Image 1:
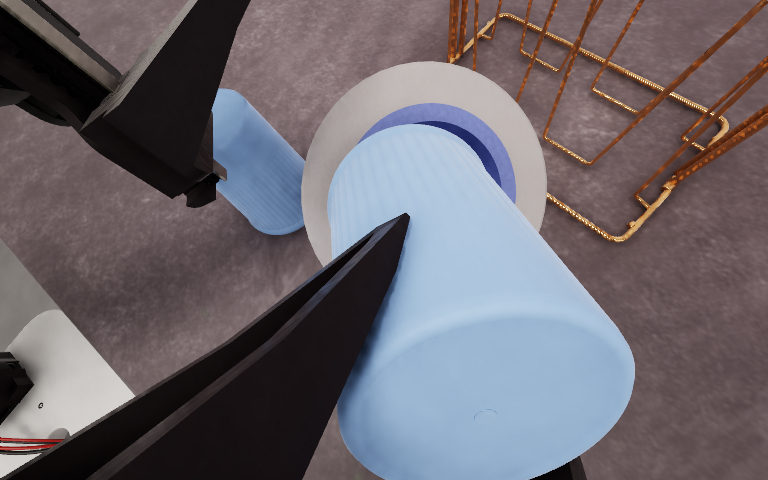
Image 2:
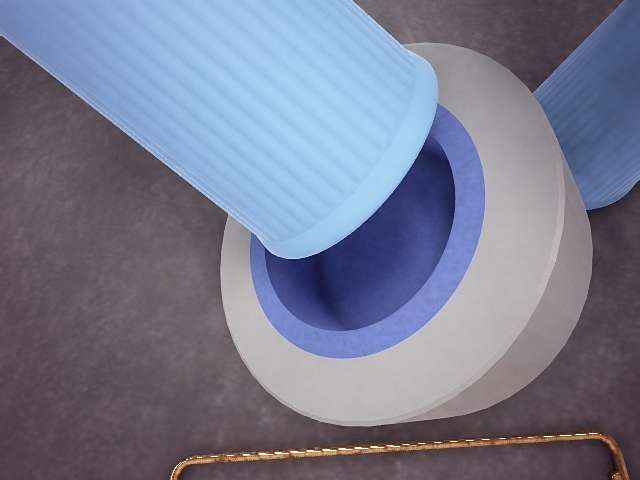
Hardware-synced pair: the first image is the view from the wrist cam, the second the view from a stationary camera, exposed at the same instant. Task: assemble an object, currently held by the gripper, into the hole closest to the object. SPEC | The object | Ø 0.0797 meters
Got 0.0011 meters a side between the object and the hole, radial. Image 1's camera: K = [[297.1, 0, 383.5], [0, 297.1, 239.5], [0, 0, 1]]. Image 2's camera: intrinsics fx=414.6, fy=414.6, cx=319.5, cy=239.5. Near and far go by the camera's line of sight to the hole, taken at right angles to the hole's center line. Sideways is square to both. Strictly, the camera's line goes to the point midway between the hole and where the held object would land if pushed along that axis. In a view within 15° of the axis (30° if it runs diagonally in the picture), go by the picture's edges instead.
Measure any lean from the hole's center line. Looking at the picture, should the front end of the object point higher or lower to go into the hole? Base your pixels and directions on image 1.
lower

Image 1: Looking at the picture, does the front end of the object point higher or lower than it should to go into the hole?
higher

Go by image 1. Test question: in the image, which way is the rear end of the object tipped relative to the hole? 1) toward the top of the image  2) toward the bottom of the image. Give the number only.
2

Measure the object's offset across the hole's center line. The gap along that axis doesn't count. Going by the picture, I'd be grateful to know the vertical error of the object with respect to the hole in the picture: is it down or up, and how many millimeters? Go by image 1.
Down, 7 mm

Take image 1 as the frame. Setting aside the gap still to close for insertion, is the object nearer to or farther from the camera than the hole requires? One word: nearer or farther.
nearer

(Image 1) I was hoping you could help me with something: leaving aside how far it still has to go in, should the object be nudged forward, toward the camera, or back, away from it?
back

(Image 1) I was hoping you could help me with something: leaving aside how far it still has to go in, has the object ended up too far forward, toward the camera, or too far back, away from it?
forward

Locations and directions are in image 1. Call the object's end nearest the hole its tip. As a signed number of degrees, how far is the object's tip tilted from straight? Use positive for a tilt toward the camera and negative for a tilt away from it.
-2.5°

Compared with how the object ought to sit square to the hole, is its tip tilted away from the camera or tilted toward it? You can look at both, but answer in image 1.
Away from the camera
